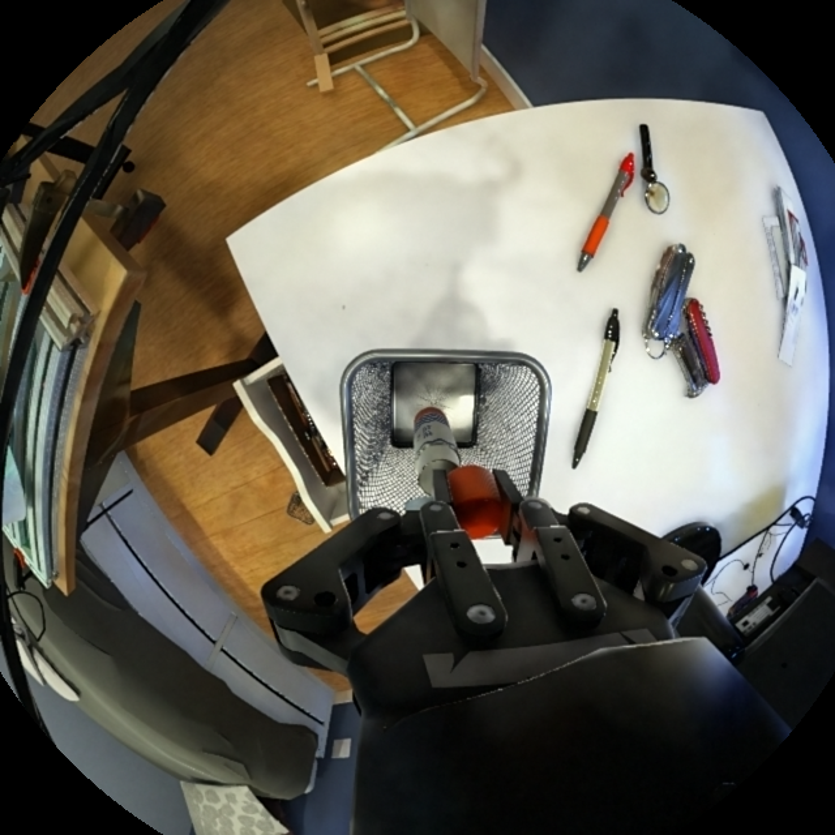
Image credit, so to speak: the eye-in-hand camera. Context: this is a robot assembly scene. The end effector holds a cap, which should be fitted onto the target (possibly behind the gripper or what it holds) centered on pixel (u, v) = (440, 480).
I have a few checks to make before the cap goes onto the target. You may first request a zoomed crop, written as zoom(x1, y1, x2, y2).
zoom(380, 390, 570, 580)
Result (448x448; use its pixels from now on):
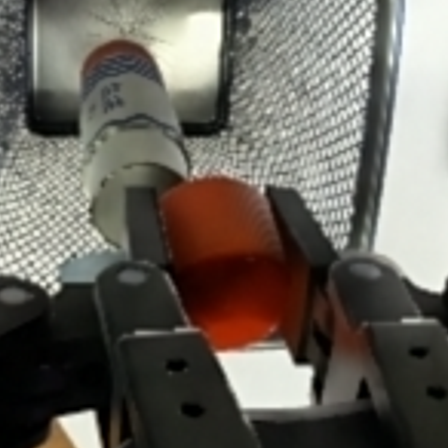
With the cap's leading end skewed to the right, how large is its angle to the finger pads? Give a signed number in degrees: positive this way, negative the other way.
0
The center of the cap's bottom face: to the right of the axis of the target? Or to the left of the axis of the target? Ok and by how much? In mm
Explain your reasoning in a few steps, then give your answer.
Leading end at [210, 227], target at [143, 211]
Gap along the axis ≈ 7.0 mm
Pushed straight on, it lands at [205, 213]
Its miss has a component of 59.6 px to the right
Scale that way ≈ 4.6 px/mm
Offset = 59.6 / 4.6 = 13.0 mm
=> 13.0 mm right
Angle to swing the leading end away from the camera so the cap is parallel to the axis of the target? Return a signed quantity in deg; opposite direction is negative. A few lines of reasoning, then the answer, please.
Leading end at [210, 227]
20 mm back along its center line: [223, 291]
If it were straight, that would be at [225, 276]
The difference has a component of 14.3 px further from the camera
At about 4.34 px/mm, that's 14.3 / 4.34 = 3.3 mm
Its back end leans asin(3.3 / 20) = 9° that way, so its leading end points nearer to the camera
=> 9
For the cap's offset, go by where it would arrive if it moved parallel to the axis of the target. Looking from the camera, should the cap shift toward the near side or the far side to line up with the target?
Near side
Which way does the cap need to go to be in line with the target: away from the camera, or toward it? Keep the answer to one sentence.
It needs to go toward the camera.
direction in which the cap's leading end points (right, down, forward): [-0.01, -0.44, 0.90]
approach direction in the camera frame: [-0.01, -0.28, 0.96]
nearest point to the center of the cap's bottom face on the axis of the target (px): [146, 226]
